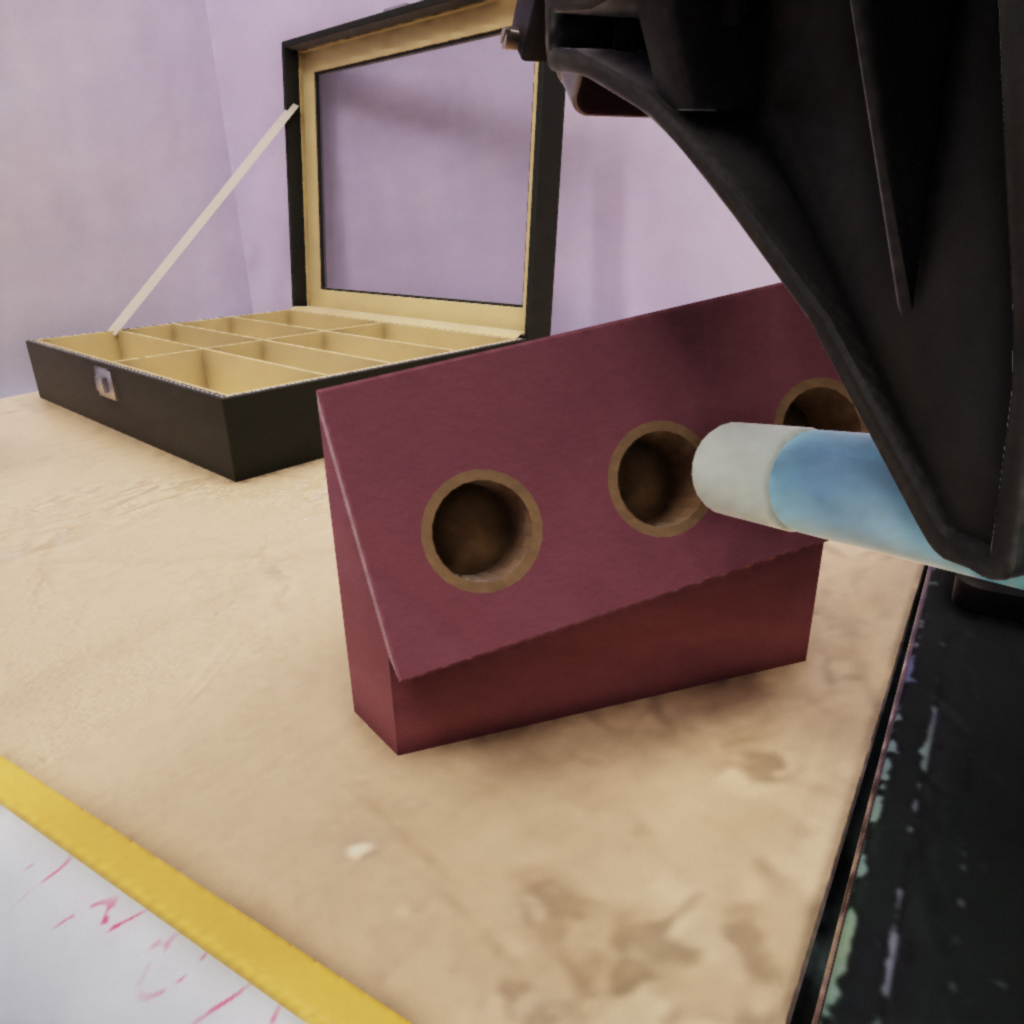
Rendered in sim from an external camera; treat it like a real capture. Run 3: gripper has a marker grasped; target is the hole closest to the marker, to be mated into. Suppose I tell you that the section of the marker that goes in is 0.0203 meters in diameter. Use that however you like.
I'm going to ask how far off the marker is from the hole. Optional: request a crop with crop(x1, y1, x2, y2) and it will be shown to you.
crop(530, 240, 930, 640)
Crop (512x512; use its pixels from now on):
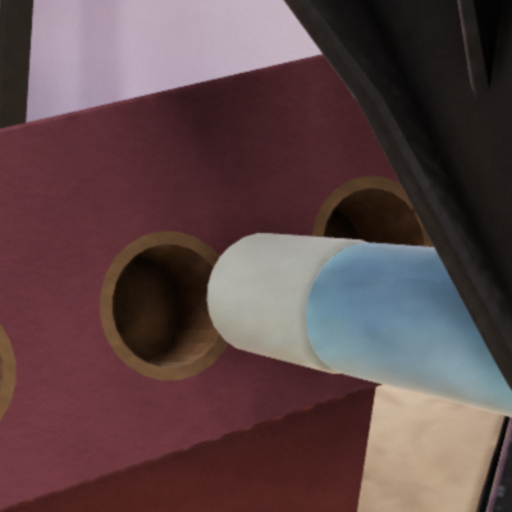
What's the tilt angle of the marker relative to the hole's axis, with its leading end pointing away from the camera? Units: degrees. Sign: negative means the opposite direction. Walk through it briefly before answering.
Leading end at [252, 291]
30 mm back along its center line: [381, 312]
If it were straight, that would be at [361, 279]
The difference has a component of 19.7 px further from the camera
At about 6.07 px/mm, that's 19.7 / 6.07 = 3.2 mm
Its back end leans asin(3.2 / 30) = 6° that way, so its leading end points nearer to the camera
Answer: -6
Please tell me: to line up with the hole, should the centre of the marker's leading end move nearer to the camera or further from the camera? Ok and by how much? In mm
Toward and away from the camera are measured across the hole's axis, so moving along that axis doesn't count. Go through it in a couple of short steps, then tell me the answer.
Leading end at [252, 291], hole at [169, 305]
Gap along the axis ≈ 17.7 mm
Pushed straight in, it lands at [204, 297]
Its miss has a component of 34.9 px further from the camera
Scale that way ≈ 4.82 px/mm
Offset = 34.9 / 4.82 = 7.2 mm
Answer: nearer, 7.2 mm
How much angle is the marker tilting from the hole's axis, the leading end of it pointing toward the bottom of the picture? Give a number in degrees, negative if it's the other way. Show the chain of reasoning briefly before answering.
Leading end at [252, 291]
30 mm back along its center line: [381, 312]
If it were straight, that would be at [361, 279]
The difference has a component of 35.6 px toward the bottom of the picture
At about 6.96 px/mm, that's 35.6 / 6.96 = 5.1 mm
Its back end leans asin(5.1 / 30) = 10° that way, so its leading end points toward the top of the picture
Answer: -10
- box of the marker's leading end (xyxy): [202, 233, 299, 348]
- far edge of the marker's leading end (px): [299, 285]
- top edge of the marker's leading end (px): [252, 233]
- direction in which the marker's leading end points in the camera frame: [-0.36, -0.16, 0.92]
